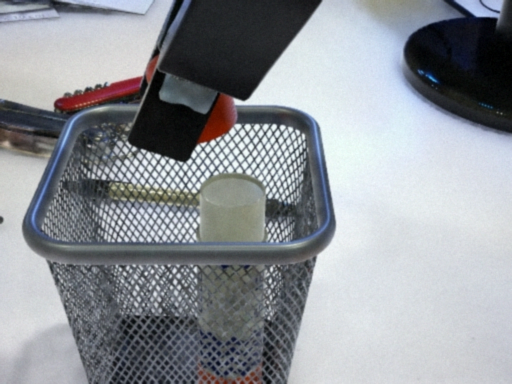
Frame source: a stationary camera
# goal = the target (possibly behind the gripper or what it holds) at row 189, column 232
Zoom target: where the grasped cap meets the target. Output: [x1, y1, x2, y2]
[100, 60, 310, 270]
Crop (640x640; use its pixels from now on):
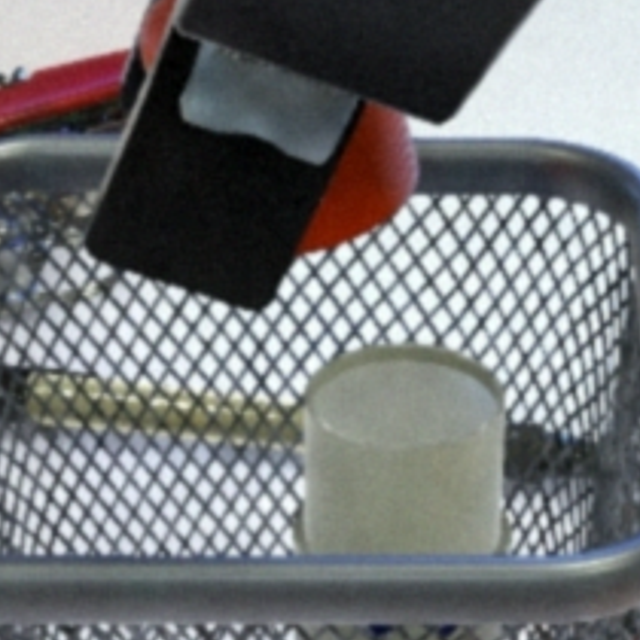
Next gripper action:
Swing the grasped cap's top 12° right and 5° to the far side, pivoting on its lower end. Shift the grasped cap 11.6 mm right and 10.9 mm to the near side. Then slide it straight on.
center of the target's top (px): (404, 393)
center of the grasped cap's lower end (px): (303, 190)
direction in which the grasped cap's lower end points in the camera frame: [0.17, 0.77, 0.61]
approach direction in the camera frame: [-0.02, 0.84, 0.54]
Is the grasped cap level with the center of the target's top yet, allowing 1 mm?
no
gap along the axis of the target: 20.9 mm
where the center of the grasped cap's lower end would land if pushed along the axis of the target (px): (306, 345)
